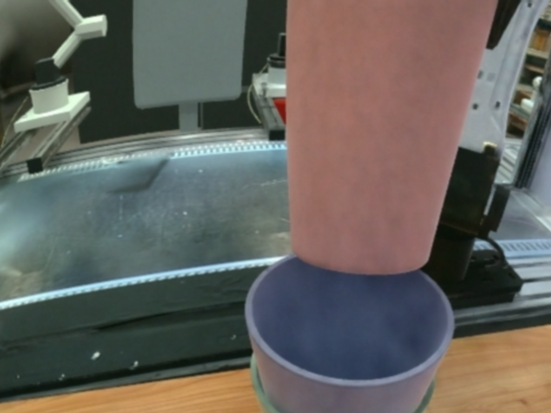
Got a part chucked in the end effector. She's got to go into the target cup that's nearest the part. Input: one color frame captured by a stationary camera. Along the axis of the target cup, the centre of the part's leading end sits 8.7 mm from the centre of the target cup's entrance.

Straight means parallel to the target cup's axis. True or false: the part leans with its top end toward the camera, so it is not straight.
False

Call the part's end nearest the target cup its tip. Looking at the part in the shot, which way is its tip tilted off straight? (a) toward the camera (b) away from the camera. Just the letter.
a

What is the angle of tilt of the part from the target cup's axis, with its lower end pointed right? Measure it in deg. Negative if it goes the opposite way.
2

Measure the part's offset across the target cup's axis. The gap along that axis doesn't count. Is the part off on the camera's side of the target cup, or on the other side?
the other side

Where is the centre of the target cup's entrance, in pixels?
[350, 304]

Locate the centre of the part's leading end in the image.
[359, 253]

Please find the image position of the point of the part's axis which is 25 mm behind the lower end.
[365, 198]

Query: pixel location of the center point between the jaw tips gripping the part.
[482, 37]

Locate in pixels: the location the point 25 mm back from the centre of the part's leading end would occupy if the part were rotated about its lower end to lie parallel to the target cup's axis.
[366, 204]

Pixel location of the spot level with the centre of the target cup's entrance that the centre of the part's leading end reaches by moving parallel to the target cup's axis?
[357, 269]
